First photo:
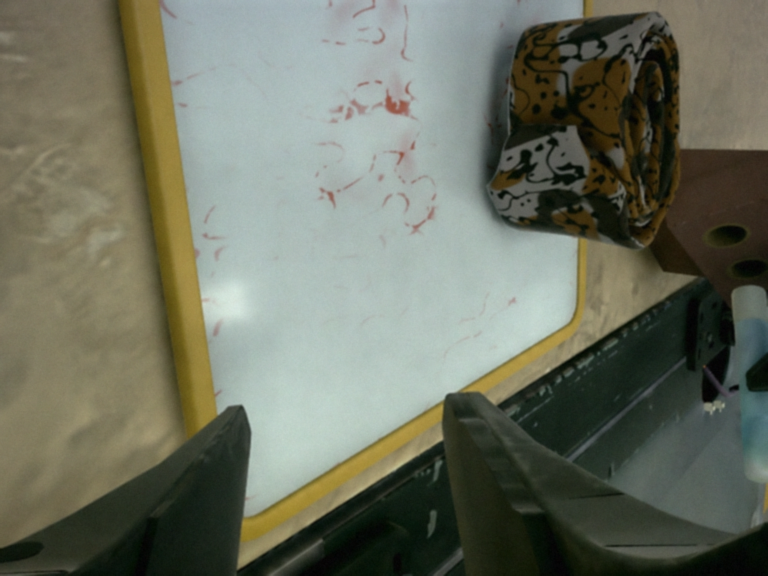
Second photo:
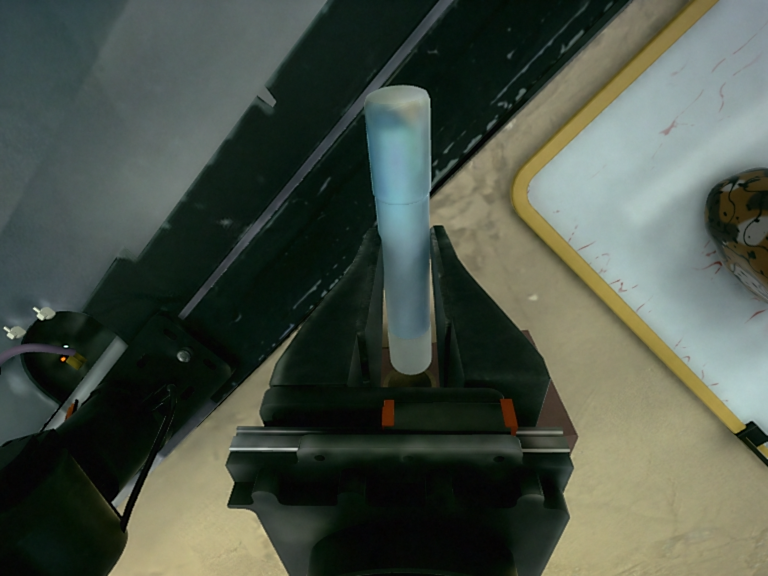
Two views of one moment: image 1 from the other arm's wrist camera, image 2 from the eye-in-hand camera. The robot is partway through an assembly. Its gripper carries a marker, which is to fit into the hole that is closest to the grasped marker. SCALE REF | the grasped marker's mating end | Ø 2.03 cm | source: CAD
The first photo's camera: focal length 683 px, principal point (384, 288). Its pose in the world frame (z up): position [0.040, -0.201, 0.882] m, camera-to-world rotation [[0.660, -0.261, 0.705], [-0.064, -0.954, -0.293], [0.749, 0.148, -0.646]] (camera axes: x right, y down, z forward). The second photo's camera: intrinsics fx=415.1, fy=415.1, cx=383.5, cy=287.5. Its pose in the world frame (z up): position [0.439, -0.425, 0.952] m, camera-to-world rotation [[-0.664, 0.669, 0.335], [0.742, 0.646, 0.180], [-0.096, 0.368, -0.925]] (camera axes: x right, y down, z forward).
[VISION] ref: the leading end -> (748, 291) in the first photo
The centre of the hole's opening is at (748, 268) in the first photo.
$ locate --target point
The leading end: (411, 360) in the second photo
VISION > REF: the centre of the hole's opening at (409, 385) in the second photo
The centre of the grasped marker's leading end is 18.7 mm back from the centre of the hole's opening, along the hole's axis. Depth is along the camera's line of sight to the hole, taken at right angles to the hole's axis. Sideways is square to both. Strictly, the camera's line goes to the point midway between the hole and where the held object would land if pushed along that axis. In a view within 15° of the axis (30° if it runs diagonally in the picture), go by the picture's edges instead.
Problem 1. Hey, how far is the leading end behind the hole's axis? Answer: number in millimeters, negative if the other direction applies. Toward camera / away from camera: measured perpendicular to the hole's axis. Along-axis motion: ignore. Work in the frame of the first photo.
-1.8
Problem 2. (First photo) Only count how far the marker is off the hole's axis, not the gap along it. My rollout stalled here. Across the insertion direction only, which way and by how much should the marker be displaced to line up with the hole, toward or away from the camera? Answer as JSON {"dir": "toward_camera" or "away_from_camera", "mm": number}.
{"dir": "away_from_camera", "mm": 1.8}
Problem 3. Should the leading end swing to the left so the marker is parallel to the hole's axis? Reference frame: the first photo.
yes
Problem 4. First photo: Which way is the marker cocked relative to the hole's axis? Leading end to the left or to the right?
right
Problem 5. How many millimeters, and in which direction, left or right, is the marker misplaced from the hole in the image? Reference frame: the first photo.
2.5 mm, left
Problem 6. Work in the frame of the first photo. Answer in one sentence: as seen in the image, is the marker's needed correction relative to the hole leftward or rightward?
Its needed correction is rightward.
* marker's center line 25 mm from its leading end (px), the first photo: (751, 324)
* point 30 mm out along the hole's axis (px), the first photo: (755, 307)
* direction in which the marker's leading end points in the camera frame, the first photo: [0.18, -0.86, 0.48]
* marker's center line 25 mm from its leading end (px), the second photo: (409, 324)
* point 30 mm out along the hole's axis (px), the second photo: (405, 349)
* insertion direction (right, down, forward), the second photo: [0.10, 0.73, 0.67]
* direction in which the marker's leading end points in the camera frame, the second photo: [0.08, 0.77, 0.63]
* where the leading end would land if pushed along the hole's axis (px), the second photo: (413, 381)
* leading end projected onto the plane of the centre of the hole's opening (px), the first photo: (744, 268)
